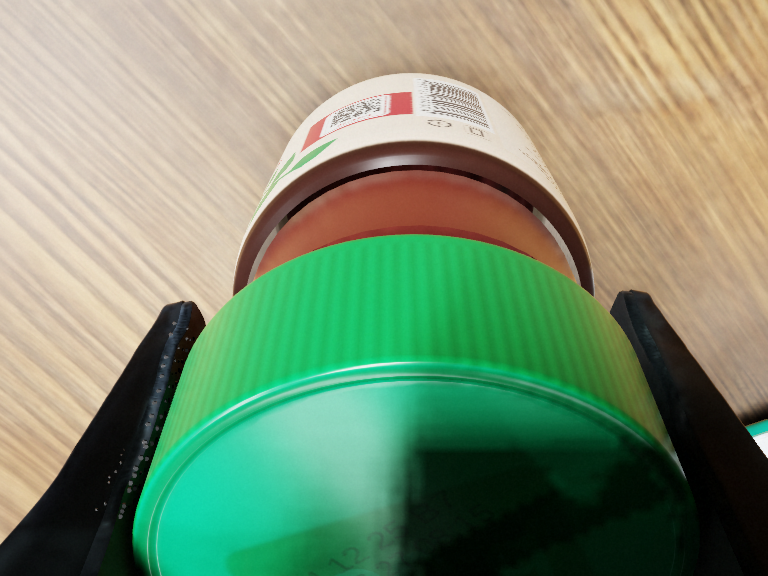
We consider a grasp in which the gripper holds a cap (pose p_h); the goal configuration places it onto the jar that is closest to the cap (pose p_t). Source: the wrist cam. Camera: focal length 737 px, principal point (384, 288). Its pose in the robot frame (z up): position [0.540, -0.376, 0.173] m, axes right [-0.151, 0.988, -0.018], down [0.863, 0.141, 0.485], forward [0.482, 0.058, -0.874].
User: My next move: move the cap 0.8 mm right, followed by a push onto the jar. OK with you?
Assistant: No. Swing the cap's back end 4° toward the camera, pivoting on its leading end. Then make that move, and push it straight on.
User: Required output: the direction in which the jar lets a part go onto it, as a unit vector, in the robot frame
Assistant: [0.00, 0.00, -1.00]
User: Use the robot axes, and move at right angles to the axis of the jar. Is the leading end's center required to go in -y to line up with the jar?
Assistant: No
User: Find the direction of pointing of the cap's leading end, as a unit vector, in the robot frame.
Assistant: [-0.07, -0.02, -1.00]
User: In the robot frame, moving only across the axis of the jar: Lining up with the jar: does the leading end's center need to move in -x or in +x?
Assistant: -x
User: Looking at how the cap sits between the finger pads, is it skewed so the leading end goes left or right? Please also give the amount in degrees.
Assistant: 0°
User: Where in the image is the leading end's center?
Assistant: (410, 435)
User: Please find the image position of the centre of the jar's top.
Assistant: (414, 398)
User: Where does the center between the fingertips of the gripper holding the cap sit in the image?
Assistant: (406, 326)
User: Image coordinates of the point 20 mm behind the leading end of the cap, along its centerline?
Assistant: (413, 550)
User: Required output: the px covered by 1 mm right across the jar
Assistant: 6.4
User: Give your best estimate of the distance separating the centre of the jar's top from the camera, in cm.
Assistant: 11.6 cm
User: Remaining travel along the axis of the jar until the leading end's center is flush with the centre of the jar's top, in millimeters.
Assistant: 7.7 mm
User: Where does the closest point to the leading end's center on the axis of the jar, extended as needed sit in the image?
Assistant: (415, 431)
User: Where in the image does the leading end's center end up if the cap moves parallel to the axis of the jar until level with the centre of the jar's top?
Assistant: (409, 402)
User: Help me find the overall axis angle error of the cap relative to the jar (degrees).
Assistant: 4°
